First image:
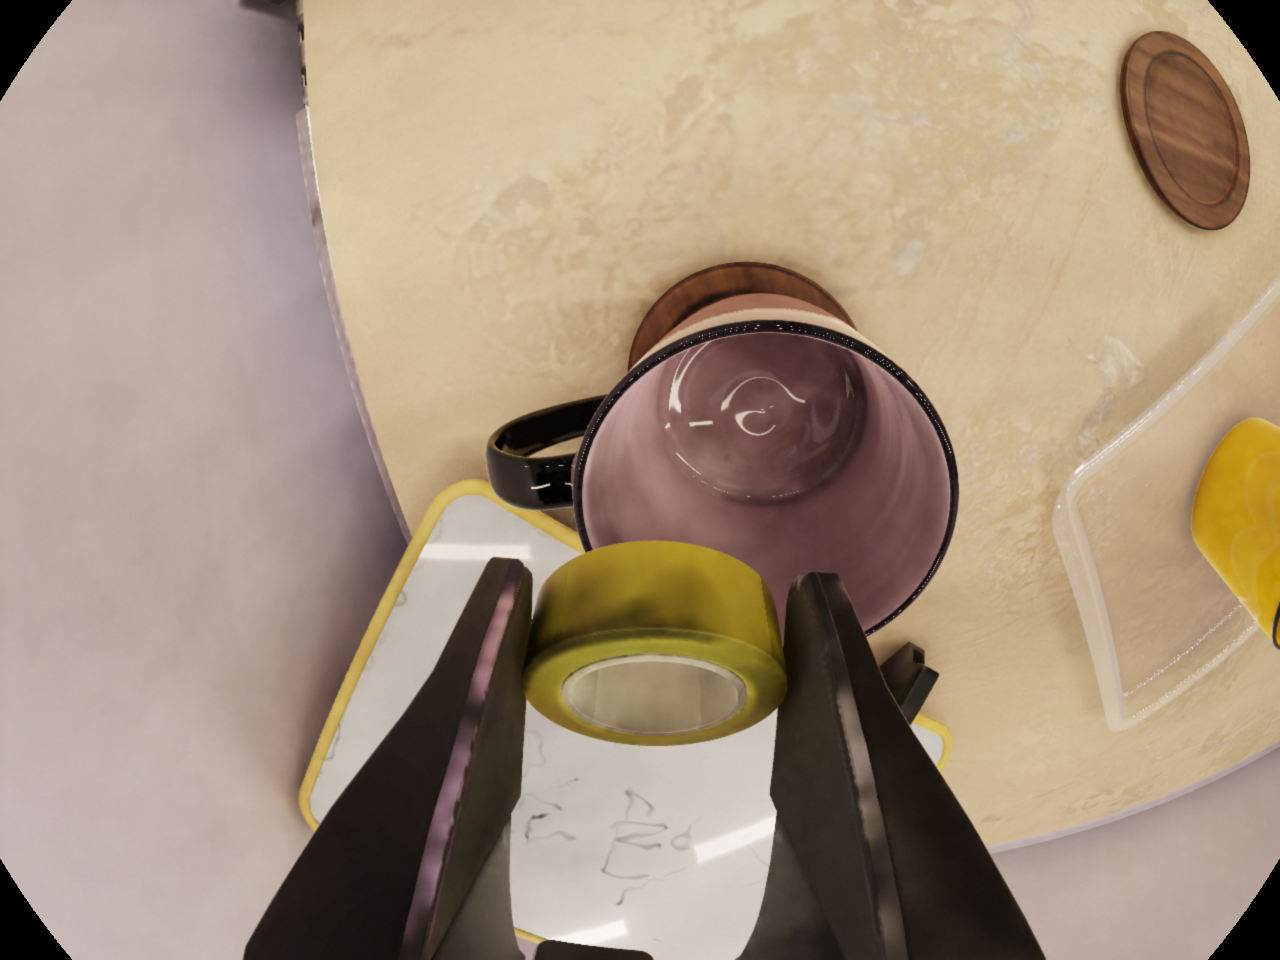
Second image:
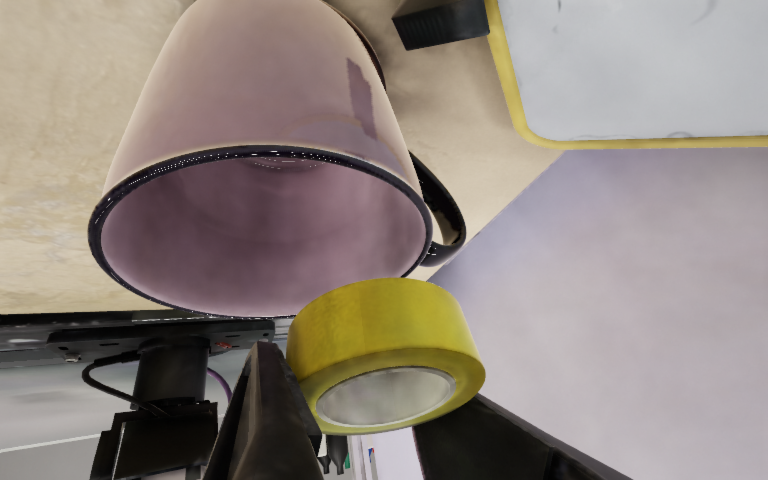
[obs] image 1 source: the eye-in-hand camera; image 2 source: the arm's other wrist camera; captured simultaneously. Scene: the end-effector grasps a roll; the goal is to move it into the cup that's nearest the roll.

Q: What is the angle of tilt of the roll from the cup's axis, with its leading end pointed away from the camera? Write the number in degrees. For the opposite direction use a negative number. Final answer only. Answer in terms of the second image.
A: +15

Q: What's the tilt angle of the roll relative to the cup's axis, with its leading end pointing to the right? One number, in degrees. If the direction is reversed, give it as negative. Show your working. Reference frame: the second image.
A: Leading end at [377, 333]
10 mm back along its center line: [382, 369]
If it were straight, that would be at [384, 372]
The difference has a component of 2.3 px to the left
At about 3.92 px/mm, that's 2.3 / 3.92 = 0.6 mm
Its rear end leans asin(0.6 / 10) = 3° that way, so its leading end points to the right
=> +3
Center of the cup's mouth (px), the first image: [767, 523]
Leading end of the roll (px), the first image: [655, 621]
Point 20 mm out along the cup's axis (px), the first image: [768, 577]
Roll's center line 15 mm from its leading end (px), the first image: [654, 688]
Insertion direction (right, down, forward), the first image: [0.20, -0.45, 0.87]
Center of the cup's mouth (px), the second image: [287, 262]
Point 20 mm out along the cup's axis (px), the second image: [290, 327]
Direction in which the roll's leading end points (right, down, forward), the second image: [-0.15, -0.67, 0.72]
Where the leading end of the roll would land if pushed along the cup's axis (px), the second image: [363, 253]
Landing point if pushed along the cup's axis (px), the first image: [674, 549]
